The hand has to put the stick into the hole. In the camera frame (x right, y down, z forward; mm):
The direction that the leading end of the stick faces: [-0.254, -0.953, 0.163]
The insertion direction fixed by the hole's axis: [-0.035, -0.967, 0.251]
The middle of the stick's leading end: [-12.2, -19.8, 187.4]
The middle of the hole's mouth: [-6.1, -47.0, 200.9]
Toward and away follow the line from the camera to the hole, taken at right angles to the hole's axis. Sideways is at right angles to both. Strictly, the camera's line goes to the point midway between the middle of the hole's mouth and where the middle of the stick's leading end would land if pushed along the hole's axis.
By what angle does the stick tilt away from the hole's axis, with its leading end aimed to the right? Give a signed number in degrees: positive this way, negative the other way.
-13
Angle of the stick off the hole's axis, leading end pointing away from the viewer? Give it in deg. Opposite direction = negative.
-4
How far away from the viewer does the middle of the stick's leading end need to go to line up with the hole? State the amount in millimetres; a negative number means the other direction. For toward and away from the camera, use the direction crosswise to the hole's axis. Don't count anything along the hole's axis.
6.0
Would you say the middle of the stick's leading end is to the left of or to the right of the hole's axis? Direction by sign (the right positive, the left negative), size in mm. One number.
-7.4
